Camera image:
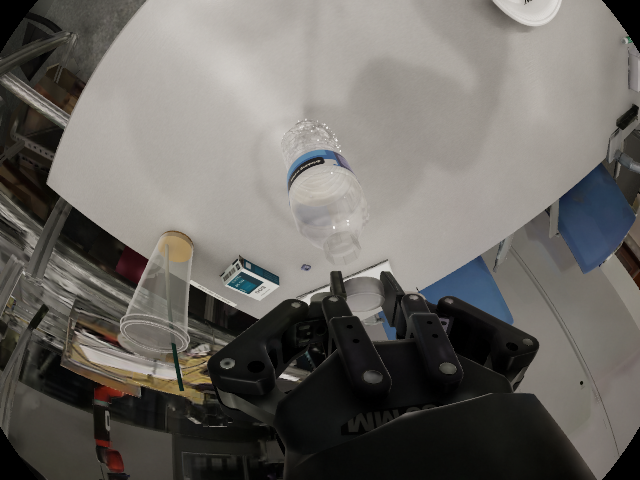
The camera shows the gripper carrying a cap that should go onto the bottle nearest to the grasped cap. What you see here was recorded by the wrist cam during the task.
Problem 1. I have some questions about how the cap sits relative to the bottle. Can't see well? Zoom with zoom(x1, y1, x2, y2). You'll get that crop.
zoom(310, 230, 420, 340)
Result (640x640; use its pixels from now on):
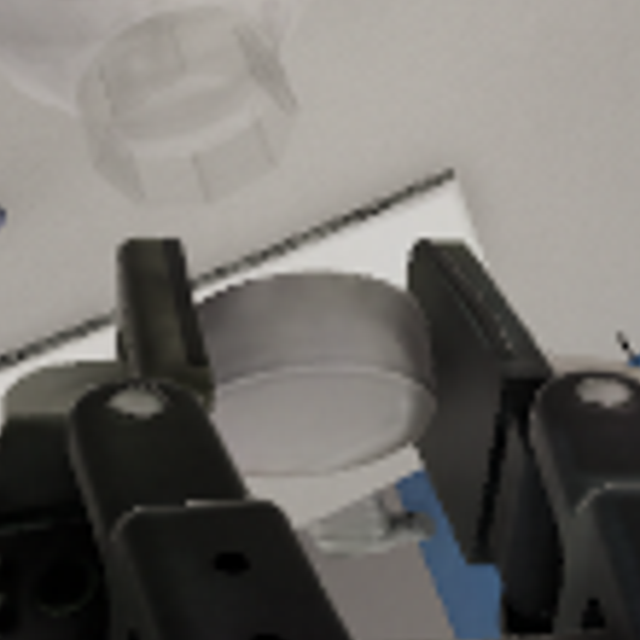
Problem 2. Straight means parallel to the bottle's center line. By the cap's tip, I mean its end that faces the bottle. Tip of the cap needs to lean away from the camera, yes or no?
Yes
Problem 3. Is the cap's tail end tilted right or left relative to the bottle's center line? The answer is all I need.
Left
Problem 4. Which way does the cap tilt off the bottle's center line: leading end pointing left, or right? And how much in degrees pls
Right, 11°
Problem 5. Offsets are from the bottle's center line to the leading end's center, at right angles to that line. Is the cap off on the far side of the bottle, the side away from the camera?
Yes
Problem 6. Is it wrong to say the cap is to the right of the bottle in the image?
No
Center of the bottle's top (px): (197, 140)
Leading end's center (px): (296, 333)
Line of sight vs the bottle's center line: 49°
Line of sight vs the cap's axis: 62°
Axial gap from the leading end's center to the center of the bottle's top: 19.3 mm
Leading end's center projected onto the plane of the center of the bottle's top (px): (254, 205)
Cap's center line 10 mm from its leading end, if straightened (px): (320, 406)
